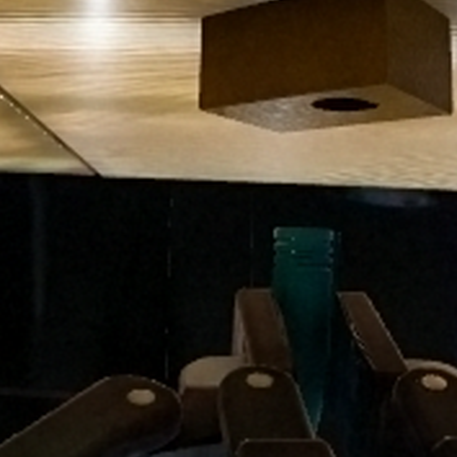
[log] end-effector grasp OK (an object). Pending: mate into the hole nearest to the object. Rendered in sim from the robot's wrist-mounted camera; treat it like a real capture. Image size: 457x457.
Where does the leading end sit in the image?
[307, 228]
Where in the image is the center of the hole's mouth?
[345, 105]
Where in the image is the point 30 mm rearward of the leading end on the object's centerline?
[299, 373]
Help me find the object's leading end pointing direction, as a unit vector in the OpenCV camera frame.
[0.05, -1.00, 0.03]
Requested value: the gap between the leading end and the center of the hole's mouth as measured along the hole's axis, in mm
25.8 mm
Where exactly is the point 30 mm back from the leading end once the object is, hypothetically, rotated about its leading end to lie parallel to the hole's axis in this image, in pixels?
[300, 374]
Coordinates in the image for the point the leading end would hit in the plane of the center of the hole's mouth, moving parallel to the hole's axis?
[310, 104]
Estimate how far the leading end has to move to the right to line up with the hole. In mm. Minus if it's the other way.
7.4
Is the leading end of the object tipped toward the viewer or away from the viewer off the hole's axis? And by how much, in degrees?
toward, 3.2 degrees
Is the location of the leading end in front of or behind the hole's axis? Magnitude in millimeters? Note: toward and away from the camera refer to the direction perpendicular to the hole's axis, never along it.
Unclear from this view: somewhere between 7.0 mm in front and 3.0 mm behind. A closer look or another angle would help.
